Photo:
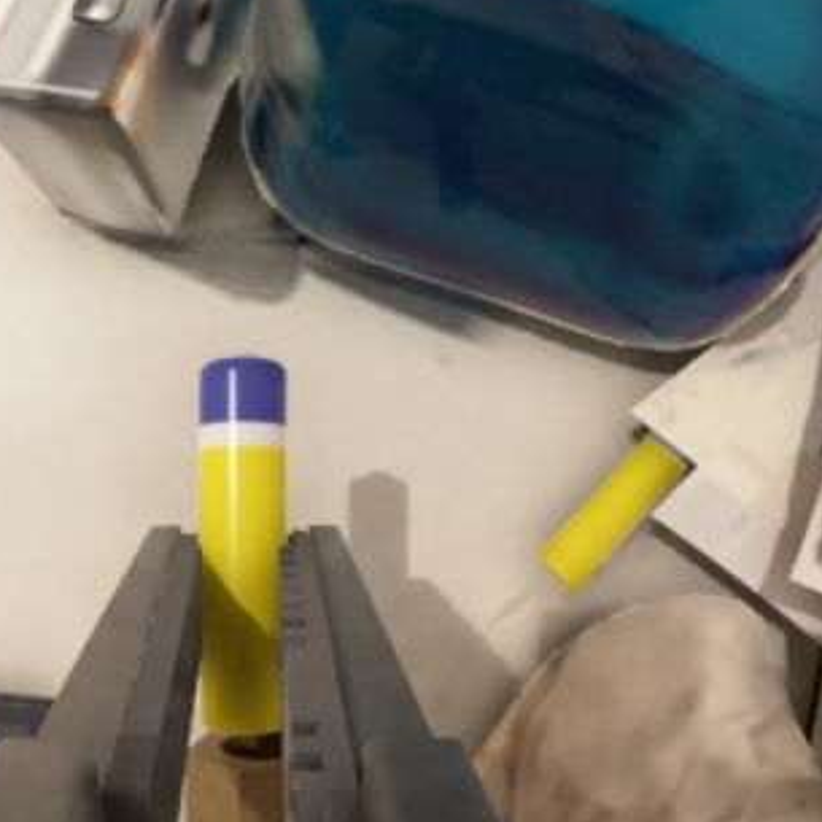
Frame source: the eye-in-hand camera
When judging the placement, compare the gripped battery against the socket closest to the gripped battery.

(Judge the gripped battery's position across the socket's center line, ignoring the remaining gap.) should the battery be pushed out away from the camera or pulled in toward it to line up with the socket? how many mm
pushed out away from the camera, 4 mm

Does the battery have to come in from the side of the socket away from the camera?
No

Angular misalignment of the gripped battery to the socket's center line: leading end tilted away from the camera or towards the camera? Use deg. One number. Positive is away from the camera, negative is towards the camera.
-4.4

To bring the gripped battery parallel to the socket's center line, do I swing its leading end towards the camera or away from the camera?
Away

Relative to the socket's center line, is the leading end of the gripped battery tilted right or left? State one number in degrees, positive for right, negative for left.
-0.8
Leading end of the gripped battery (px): (243, 728)
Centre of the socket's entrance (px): (262, 745)
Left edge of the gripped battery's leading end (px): (199, 728)
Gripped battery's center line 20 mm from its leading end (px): (242, 559)
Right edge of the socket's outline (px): (306, 744)
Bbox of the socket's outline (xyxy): [219, 731, 306, 759]
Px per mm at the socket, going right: 8.0
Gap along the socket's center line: 3 mm
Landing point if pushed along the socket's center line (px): (243, 755)
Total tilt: 4.4°
